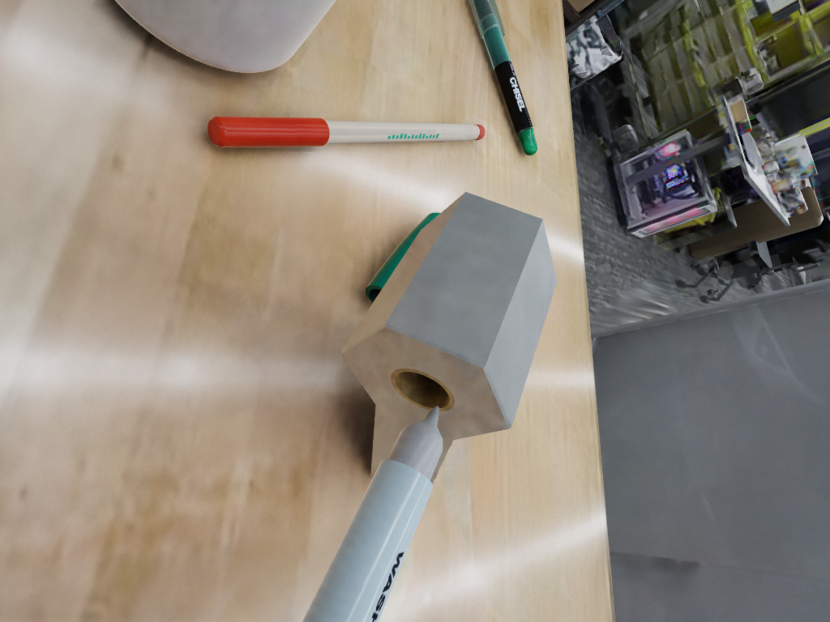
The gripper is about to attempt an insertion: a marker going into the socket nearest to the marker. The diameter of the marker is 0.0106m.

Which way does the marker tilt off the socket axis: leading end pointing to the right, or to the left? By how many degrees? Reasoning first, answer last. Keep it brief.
Leading end at (437, 406)
30 mm back along its center line: (367, 560)
If it were straight, that would be at (368, 560)
The difference has a component of 1.4 px to the left
At about 6.25 px/mm, that's 1.4 / 6.25 = 0.2 mm
Its tail end leans asin(0.2 / 30) = 0° that way
So: 0 degrees
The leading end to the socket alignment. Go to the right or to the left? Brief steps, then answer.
Leading end at (437, 406), socket at (421, 390)
Gap along the axis ≈ 3.0 mm
Pushed straight in, it lands at (442, 394)
Its miss has a component of 20.5 px to the right
Scale that way ≈ 4.86 px/mm
Offset = 20.5 / 4.86 = 4.2 mm
So: left
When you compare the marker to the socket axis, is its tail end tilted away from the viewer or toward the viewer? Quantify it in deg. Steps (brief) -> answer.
If it were straight, the marker would be seen about 63° from end-on
It's seen about 65° from end-on
Its tail end leans 65 - 63 = 2° away from the viewer, so its leading end points toward the viewer
So: 2 degrees away
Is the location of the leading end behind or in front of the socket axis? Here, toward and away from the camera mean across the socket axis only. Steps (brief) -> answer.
Leading end at (437, 406), socket at (421, 390)
Gap along the axis ≈ 3.0 mm
Pushed straight in, it lands at (442, 394)
Its miss has a component of 5.2 px toward the viewer
Scale that way ≈ 2.33 px/mm
Offset = 5.2 / 2.33 = 2.2 mm
So: in front
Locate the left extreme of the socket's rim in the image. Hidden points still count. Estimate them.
(395, 377)
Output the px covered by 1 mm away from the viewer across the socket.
2.3
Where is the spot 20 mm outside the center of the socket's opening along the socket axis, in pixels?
(379, 478)
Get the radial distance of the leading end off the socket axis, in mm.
4.8
